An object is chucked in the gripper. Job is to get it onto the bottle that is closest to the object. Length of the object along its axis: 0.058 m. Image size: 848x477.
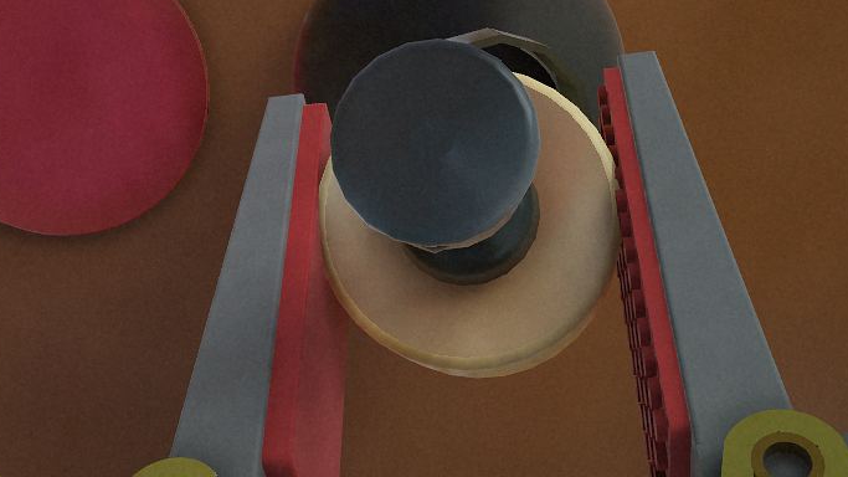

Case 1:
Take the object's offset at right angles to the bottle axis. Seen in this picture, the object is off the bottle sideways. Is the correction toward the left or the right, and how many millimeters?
Toward the right, 7 mm

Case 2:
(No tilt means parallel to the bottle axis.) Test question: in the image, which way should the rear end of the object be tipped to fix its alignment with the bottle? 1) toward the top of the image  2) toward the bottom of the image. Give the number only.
2

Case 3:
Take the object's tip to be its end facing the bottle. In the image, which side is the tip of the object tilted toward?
Right

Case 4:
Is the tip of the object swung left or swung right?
It's swung right.

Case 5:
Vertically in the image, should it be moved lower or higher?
Higher
